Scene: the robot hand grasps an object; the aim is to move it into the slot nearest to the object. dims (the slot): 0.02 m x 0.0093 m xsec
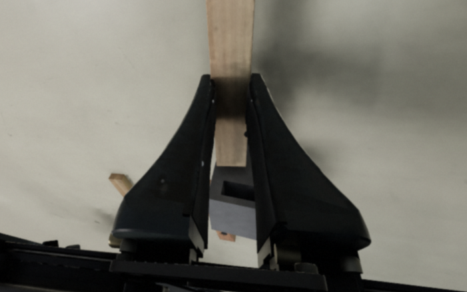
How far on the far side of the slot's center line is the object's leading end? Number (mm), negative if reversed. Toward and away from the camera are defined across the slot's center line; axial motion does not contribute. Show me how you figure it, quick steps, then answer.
Leading end at [231, 161], slot at [238, 190]
Gap along the axis ≈ 7.1 mm
Pushed straight in, it lands at [231, 168]
Its miss has a component of 22.2 px away from the camera
Scale that way ≈ 1.48 px/mm
Offset = 22.2 / 1.48 = 15.0 mm
Answer: 15.0
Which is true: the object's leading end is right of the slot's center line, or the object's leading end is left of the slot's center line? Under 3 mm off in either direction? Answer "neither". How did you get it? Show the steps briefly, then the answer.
Leading end at [231, 161], slot at [238, 190]
Gap along the axis ≈ 7.1 mm
Pushed straight in, it lands at [231, 168]
Its miss has a component of 6.9 px left
Scale that way ≈ 1.65 px/mm
Offset = 6.9 / 1.65 = 4.2 mm
Answer: Left
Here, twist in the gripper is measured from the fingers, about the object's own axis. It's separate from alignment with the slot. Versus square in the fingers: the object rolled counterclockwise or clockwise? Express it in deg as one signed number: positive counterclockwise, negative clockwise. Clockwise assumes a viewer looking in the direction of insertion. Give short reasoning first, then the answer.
Across its leading end, its midline runs from [216, 161] to [245, 161]
Square in the fingers, that would run from [216, 161] to [245, 162]
So it's rolled about 1° counterclockwise
Answer: 1
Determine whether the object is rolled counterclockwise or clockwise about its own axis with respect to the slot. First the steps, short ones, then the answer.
Across its leading end, its midline runs from [216, 161] to [245, 161]
Matched to the slot, that would run from [216, 159] to [245, 164]
So it's rolled about 11° counterclockwise
Answer: Counterclockwise
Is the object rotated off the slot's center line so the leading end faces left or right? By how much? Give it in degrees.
Left, 1°
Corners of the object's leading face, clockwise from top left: [216, 156], [245, 156], [246, 166], [216, 166]
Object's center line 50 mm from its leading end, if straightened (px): [228, 101]
